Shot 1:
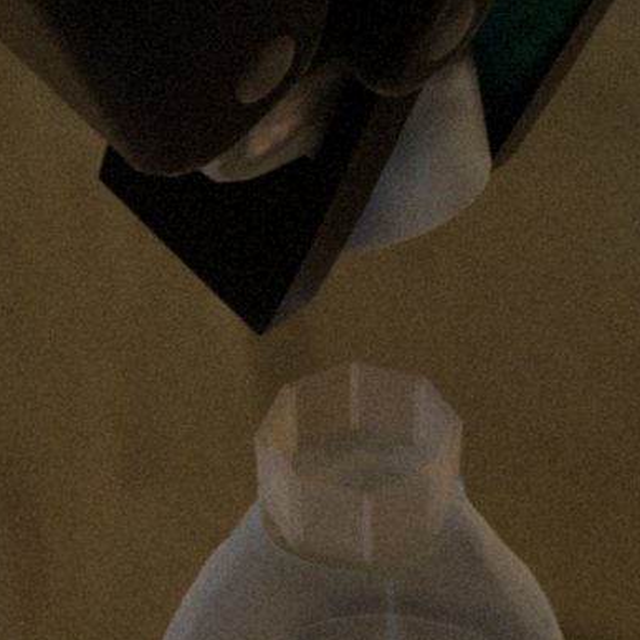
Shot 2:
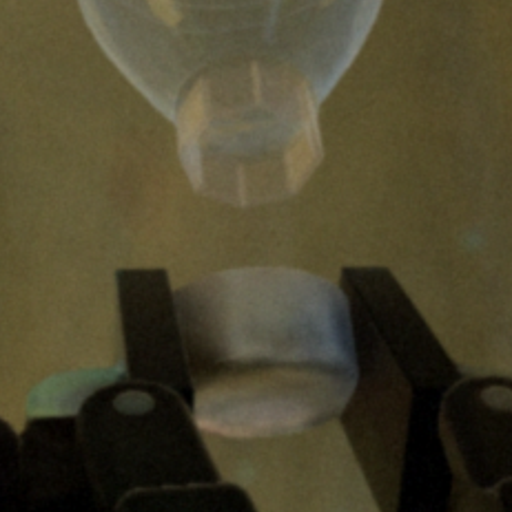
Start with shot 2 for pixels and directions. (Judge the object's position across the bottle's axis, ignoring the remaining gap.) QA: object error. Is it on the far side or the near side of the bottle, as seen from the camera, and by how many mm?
Far side, 2.3 mm

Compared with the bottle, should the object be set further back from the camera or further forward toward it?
Further forward

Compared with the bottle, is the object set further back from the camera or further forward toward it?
Further back

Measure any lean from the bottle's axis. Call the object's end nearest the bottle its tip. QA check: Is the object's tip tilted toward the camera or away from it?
The tip is tilted 13° toward the camera.

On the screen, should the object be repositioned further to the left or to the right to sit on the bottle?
It should be repositioned further to the right.

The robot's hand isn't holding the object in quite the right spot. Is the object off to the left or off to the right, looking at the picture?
It's off to the left.

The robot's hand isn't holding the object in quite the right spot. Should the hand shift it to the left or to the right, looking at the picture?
It should shift it to the right.
